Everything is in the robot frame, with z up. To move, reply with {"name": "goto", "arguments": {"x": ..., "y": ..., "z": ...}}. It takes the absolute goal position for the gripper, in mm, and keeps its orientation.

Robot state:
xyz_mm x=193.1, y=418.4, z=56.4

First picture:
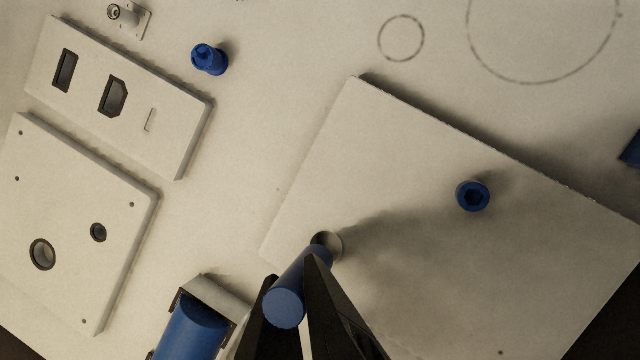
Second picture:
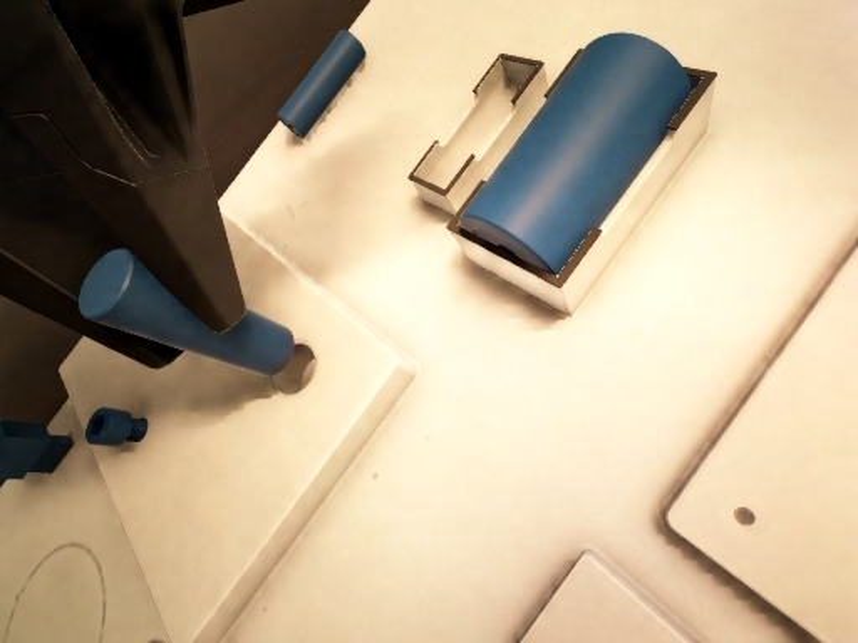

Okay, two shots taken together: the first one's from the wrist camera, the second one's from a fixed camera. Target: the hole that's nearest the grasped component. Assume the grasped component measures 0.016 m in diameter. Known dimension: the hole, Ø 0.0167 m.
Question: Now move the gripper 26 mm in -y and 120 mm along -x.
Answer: {"name": "goto", "arguments": {"x": 73.1, "y": 392.4, "z": 56.4}}
